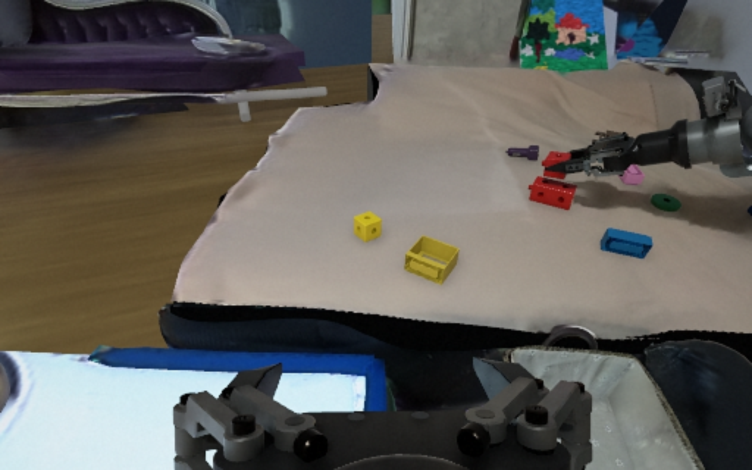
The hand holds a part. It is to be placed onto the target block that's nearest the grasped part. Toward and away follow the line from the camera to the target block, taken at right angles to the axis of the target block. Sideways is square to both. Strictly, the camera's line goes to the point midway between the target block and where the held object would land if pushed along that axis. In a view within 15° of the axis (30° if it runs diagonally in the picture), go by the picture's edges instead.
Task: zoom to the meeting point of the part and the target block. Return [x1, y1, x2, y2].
[500, 80, 650, 230]
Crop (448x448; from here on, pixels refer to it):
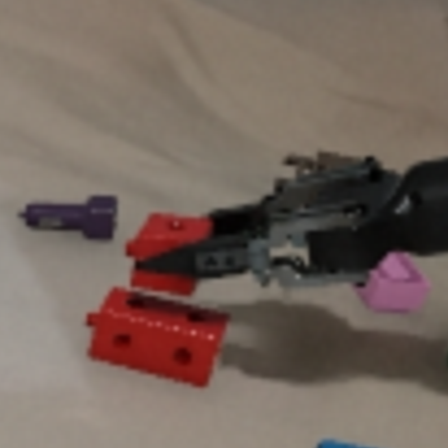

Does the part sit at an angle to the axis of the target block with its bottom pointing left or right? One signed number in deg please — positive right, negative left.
6

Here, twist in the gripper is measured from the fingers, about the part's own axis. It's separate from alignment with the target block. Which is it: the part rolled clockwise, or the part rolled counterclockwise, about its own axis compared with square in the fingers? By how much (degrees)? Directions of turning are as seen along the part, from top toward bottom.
Unclear from this view: probably between 21° clockwise and 11° counterclockwise. I'd look again from closer, or from another side.

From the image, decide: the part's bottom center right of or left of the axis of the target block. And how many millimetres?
Hard to tell from this view: somewhere between 11.0 mm left and 0.0 mm. A closer look or another angle would help.

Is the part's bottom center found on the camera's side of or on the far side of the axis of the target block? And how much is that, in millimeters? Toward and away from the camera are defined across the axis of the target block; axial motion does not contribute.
Unclear from this view: somewhere between 19.0 mm to the camera's side and 5.0 mm to the far side. I'd look again from closer, or from another side.

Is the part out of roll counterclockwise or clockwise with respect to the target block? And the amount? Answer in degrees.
Hard to tell from this view: somewhere between 5° clockwise and 27° counterclockwise. A closer look or another angle would help.

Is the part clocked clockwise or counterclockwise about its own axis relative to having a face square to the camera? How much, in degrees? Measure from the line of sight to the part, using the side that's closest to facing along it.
Hard to tell from this view: somewhere between 31° clockwise and 2° counterclockwise. I'd look again from closer, or from another side.
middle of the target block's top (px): [165, 310]
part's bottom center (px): [167, 281]
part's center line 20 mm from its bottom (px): [171, 250]
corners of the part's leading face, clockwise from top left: [143, 265], [204, 274], [191, 298], [129, 288]
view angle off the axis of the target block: 64°
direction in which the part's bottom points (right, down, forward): [0.08, 0.84, 0.53]
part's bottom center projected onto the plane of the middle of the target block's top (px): [159, 308]
